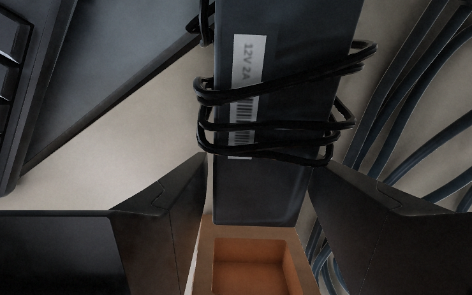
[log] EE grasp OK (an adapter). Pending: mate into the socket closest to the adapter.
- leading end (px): (251, 202)
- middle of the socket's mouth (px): (253, 263)
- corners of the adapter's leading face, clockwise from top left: (215, 180), (283, 182), (296, 229), (212, 226)
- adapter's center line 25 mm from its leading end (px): (257, 161)
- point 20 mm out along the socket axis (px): (257, 230)
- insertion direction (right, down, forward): [-0.05, 0.93, 0.36]
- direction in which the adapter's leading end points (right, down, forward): [-0.04, 0.84, 0.54]
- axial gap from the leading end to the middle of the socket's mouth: 27.4 mm
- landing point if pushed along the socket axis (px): (247, 245)
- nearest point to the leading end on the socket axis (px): (259, 217)
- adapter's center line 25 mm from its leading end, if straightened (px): (256, 155)
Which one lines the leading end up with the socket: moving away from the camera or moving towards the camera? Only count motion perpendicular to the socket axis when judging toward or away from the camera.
towards
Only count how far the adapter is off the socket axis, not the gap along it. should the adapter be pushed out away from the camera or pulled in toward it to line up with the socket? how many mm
pulled in toward the camera, 10.5 mm
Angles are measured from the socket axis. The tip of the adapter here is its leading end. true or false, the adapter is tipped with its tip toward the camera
false
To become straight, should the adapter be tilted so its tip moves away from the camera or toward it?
It should be tilted so its tip moves toward the camera.
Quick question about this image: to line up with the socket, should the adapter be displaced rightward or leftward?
It should be displaced rightward.
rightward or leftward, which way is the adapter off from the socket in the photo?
leftward
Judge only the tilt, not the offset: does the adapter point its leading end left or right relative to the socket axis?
left
